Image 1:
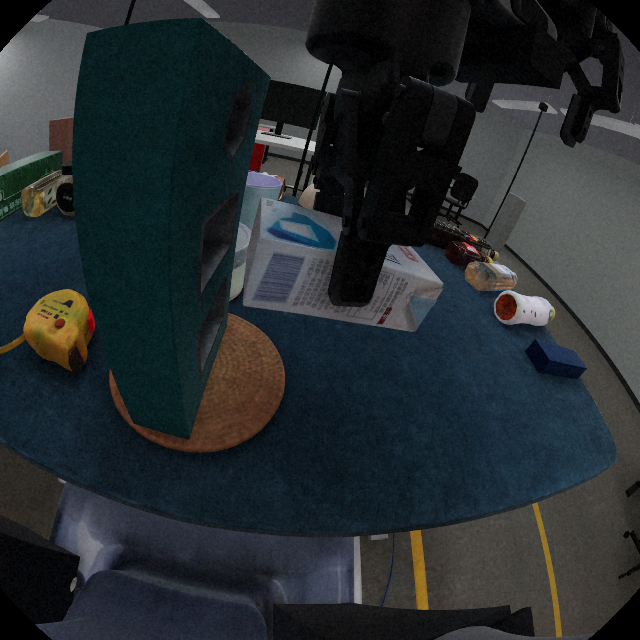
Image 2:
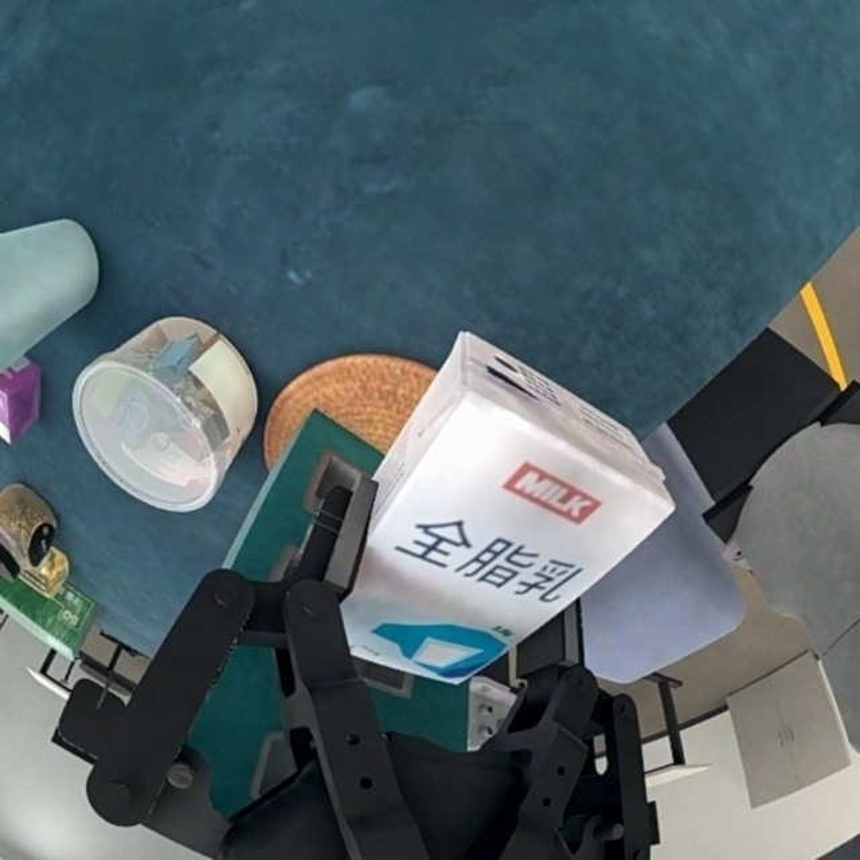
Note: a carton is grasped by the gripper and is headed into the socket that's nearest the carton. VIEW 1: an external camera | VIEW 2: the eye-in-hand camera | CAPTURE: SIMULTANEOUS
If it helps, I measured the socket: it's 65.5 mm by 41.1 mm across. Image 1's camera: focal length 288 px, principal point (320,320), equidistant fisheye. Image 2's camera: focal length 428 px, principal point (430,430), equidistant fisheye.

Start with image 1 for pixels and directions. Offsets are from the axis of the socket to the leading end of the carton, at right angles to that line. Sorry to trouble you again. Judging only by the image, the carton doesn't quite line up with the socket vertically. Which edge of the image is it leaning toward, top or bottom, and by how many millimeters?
Bottom, 1.0 mm
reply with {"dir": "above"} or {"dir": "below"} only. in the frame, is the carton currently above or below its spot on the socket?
{"dir": "below"}
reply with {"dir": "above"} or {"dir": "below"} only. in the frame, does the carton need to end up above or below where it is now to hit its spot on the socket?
{"dir": "above"}
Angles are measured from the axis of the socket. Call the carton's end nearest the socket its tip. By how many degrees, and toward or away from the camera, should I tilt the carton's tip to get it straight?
11 degrees, away from the camera.
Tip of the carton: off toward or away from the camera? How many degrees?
Toward, 11°
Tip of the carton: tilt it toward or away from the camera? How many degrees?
Away, 11°
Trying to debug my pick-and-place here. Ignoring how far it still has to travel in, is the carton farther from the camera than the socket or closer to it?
Closer
